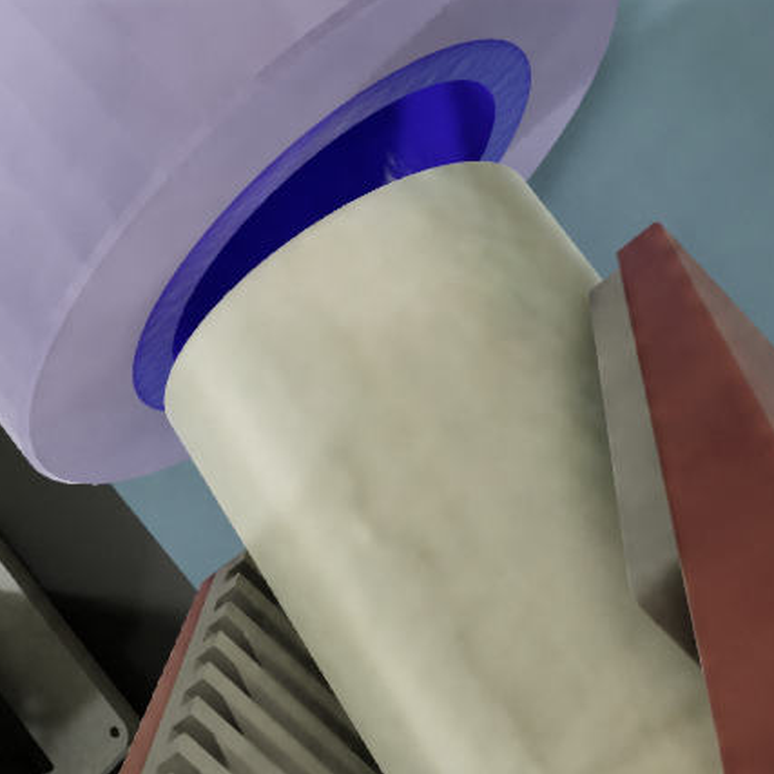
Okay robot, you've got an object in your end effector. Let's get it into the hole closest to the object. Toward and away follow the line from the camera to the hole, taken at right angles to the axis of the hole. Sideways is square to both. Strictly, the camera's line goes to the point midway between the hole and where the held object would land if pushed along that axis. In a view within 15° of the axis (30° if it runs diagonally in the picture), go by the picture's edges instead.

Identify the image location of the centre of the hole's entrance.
(337, 241)
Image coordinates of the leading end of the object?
(346, 305)
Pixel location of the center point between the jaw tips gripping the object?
(486, 504)
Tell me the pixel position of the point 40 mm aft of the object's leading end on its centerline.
(628, 714)
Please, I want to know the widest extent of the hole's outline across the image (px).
418 px
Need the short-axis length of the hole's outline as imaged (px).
140 px
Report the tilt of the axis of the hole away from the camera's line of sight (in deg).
70.5°
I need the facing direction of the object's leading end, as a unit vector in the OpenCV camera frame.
[-0.50, -0.79, 0.36]
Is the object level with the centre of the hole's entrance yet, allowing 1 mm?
No
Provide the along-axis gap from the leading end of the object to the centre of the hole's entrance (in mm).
6.9 mm
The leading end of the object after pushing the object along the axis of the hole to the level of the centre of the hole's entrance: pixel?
(295, 249)
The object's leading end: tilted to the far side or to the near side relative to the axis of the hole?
Far side
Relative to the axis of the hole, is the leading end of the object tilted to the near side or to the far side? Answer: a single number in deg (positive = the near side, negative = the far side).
-4.3
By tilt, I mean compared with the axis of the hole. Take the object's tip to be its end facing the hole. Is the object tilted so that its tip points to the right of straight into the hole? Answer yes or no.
yes
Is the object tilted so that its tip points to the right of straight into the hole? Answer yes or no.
yes
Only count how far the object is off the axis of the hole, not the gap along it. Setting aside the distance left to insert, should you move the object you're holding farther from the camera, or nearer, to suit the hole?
Farther
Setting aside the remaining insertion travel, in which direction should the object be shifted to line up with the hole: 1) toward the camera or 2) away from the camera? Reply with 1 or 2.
2
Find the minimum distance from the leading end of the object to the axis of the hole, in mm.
6.7 mm
